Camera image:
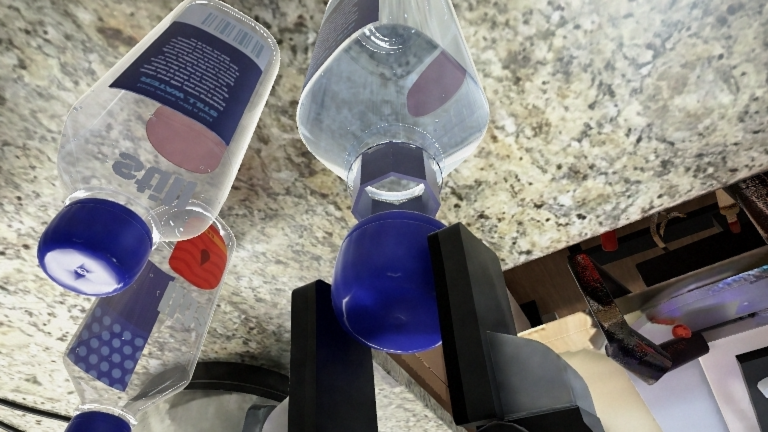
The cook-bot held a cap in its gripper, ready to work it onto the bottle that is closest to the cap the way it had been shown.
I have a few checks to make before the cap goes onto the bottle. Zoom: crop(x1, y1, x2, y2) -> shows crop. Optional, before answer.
crop(260, 70, 590, 400)
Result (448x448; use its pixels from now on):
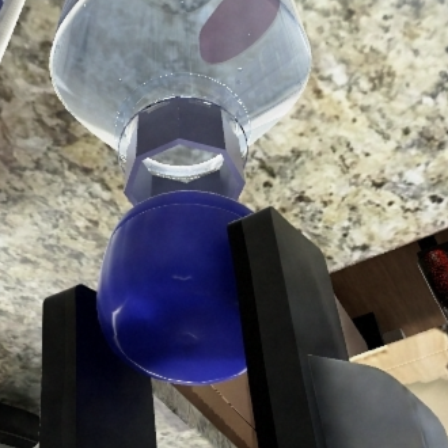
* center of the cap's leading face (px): [194, 251]
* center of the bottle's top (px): [184, 188]
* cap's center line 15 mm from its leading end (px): [187, 314]
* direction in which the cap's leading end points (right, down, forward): [0.10, -0.63, 0.77]
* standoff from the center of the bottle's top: 24.4 mm
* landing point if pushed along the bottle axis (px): [190, 171]
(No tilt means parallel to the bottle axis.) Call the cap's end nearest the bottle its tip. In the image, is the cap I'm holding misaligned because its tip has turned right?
Yes
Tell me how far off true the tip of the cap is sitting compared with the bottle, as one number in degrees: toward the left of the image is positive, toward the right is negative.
-6°
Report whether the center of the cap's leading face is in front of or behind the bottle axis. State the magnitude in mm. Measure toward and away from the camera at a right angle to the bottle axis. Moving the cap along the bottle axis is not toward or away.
in front, 4.7 mm
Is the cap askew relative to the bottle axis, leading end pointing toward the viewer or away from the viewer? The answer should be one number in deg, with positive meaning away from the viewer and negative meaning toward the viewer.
1
